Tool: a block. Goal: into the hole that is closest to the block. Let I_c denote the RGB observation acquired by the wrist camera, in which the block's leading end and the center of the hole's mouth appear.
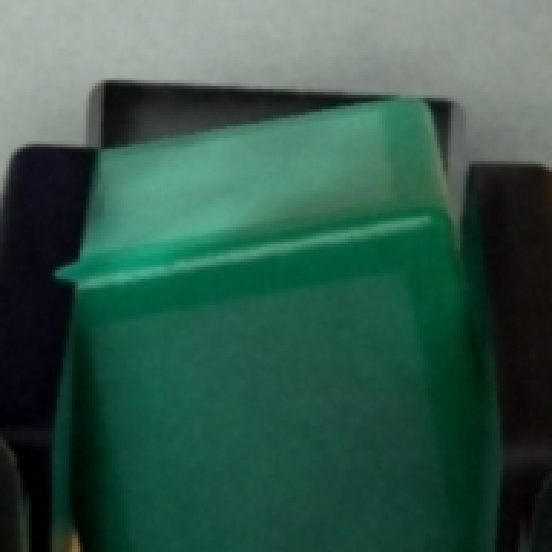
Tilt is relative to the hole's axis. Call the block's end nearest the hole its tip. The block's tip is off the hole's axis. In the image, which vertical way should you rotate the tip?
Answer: Down
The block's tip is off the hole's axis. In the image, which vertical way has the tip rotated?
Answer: Up
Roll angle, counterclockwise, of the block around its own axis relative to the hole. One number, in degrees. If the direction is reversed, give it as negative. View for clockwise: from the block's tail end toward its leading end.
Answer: +14
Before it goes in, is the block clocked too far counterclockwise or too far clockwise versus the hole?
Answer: counterclockwise
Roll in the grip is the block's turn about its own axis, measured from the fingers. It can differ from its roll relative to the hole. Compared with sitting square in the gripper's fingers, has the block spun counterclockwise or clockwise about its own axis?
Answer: counterclockwise
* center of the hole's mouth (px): (268, 268)
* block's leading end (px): (274, 291)
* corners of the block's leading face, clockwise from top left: (55, 155), (426, 88), (488, 425), (127, 487)
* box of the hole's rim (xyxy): [72, 79, 467, 455]
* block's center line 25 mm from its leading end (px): (273, 416)
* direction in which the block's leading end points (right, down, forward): [0.03, -0.21, 0.98]
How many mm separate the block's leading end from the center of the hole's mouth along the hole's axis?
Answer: Can't tell exactly when looking along the axis: about 0 to 23 mm. A side view would help.
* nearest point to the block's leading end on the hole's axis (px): (267, 292)
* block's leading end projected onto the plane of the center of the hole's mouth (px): (274, 267)
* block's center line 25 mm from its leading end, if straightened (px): (271, 378)
